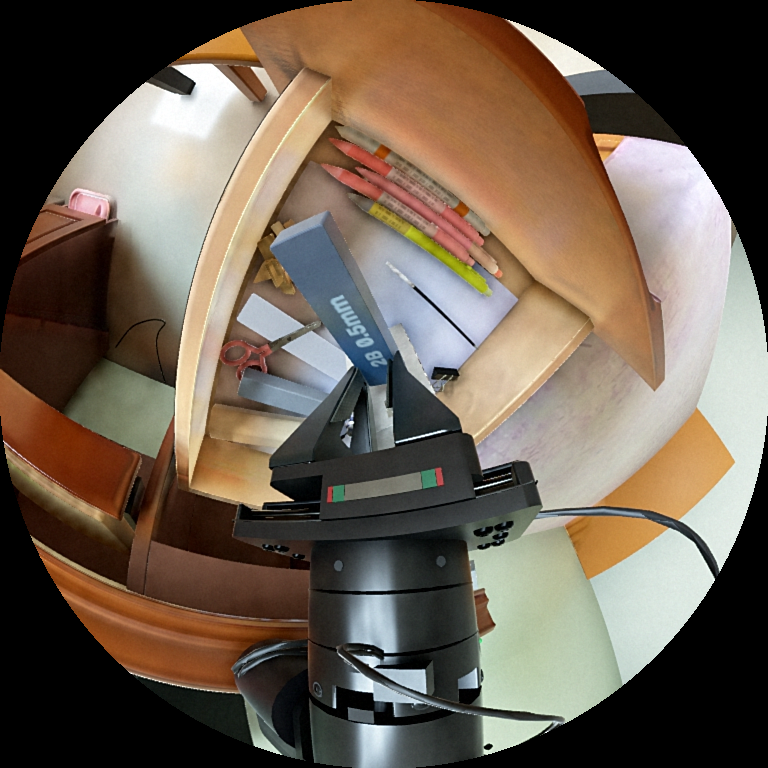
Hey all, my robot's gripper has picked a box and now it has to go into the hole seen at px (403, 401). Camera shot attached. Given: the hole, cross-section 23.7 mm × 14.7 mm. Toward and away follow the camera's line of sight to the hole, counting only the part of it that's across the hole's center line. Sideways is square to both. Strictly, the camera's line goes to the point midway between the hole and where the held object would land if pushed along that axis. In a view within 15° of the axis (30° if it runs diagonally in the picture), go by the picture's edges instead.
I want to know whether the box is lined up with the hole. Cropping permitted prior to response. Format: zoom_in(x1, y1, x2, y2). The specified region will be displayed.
zoom_in(290, 250, 480, 440)
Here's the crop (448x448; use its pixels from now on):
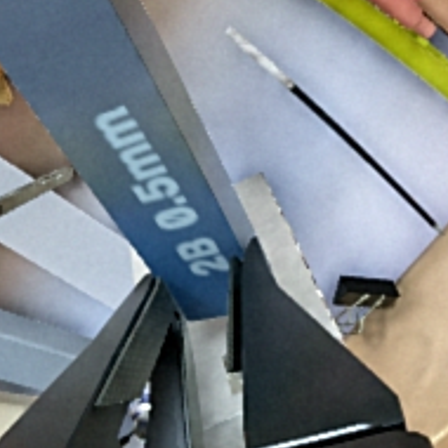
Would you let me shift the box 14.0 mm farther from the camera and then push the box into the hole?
Not yet. That move goes the wrong way. Tilt the box's tail end 12° farther from the camera, pivoting on its leading end. Turn it 18° counterclockwise, as seen from its tail end. Shift the box 14.0 mm closer to the camera. Then guide it straight in.
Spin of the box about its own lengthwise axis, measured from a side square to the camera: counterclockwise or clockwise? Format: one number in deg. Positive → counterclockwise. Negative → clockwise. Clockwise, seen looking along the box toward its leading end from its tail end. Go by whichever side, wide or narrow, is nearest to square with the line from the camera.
-27
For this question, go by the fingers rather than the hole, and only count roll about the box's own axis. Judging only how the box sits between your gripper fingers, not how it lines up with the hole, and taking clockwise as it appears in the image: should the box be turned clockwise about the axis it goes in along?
No
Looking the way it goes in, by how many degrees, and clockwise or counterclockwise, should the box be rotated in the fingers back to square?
It should be rotated 8° counterclockwise back to square.
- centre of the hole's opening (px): [267, 356]
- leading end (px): [229, 294]
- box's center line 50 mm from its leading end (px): [151, 163]
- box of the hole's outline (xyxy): [221, 318, 317, 396]
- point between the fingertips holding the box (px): [215, 279]
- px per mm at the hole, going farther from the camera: 2.8
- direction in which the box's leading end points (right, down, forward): [0.33, 0.51, 0.80]
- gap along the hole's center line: 12.8 mm
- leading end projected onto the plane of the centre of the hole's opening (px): [249, 325]
